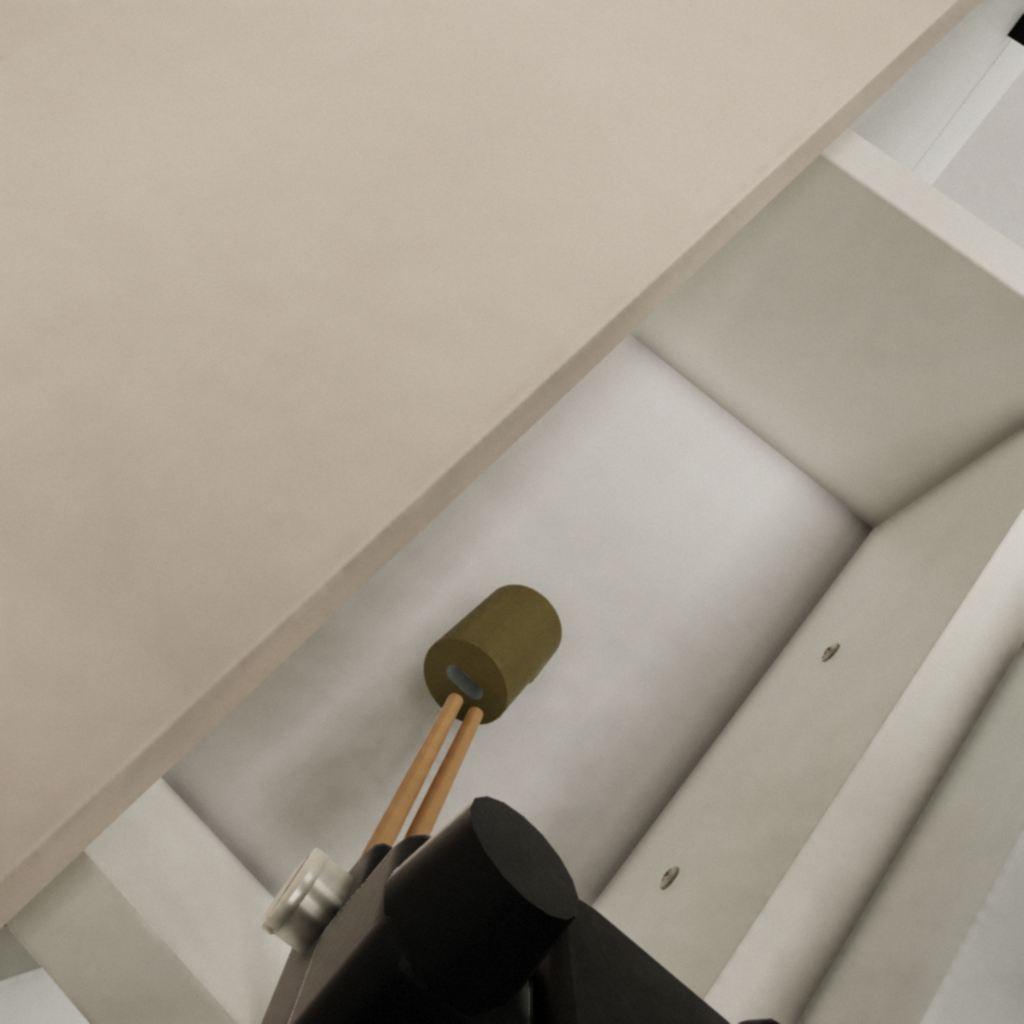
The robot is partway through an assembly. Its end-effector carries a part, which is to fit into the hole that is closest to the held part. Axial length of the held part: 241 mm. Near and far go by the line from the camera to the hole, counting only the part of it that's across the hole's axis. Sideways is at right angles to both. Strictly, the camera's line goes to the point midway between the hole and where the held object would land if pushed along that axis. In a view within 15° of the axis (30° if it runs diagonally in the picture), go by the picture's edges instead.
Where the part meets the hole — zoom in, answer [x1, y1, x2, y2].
[370, 660, 560, 850]
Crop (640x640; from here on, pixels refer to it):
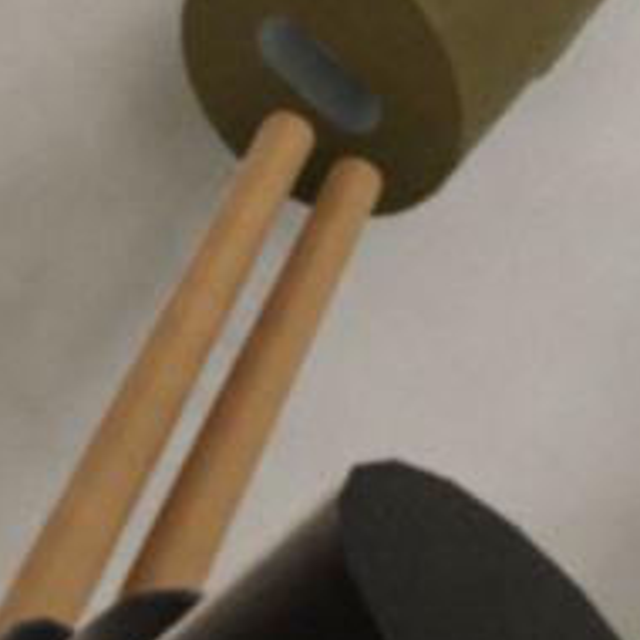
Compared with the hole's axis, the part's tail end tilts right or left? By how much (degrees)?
right, 11.8°
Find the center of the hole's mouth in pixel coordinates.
[317, 75]
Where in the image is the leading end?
[326, 149]
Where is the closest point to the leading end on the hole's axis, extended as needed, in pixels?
[269, 123]
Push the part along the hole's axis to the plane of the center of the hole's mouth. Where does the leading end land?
[372, 99]
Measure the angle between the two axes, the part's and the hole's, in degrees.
12.1°
